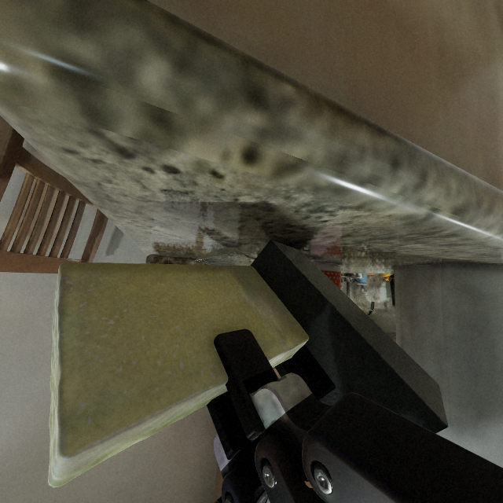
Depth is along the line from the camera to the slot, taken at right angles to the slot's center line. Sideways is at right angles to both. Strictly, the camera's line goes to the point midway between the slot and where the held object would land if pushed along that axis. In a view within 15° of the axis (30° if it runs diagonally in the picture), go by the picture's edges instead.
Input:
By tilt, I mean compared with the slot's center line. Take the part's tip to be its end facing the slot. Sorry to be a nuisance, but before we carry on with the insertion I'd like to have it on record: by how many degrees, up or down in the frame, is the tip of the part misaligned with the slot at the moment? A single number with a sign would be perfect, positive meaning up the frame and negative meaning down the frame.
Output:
+3°

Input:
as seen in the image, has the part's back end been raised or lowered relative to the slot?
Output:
it's been lowered.

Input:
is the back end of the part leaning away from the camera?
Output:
yes

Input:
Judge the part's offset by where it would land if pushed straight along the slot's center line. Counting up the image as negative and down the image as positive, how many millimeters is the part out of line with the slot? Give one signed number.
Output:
-30.3 mm
